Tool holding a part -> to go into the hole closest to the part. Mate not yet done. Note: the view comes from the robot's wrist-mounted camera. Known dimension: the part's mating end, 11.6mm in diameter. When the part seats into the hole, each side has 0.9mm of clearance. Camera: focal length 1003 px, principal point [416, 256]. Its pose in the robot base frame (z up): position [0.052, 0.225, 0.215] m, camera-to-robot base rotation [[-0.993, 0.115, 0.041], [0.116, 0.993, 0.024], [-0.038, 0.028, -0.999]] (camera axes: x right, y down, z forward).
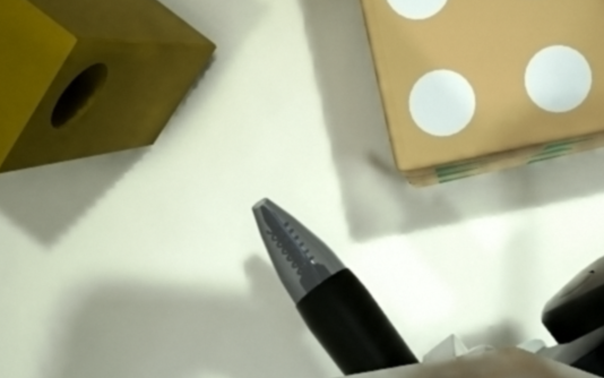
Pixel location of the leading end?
[259, 203]
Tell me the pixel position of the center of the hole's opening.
[79, 96]
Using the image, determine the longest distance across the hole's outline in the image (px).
81
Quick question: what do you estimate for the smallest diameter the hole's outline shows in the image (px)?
30
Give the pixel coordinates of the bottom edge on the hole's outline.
[54, 128]
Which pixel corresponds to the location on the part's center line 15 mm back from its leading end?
[312, 274]
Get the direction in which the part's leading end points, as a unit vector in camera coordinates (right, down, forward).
[-0.60, -0.79, 0.12]
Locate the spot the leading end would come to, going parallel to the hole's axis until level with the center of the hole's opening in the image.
[98, 80]
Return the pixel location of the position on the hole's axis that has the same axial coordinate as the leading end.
[243, 220]
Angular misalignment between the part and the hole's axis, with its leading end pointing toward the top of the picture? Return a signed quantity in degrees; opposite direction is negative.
16
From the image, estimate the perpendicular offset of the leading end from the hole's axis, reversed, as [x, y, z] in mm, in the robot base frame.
[2.6, 2.7, 2.7]
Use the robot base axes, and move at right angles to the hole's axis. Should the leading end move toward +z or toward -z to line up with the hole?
+z
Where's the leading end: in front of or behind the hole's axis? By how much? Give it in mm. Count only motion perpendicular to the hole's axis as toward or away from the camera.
2 mm behind
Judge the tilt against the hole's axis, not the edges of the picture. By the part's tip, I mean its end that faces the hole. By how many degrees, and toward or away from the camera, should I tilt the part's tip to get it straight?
5 degrees, toward the camera.
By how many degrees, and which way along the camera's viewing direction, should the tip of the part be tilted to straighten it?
5° toward the camera
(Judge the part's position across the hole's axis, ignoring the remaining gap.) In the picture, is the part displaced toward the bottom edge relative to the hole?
No
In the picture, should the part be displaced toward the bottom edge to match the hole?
Yes
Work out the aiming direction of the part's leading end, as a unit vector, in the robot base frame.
[0.51, -0.85, -0.12]
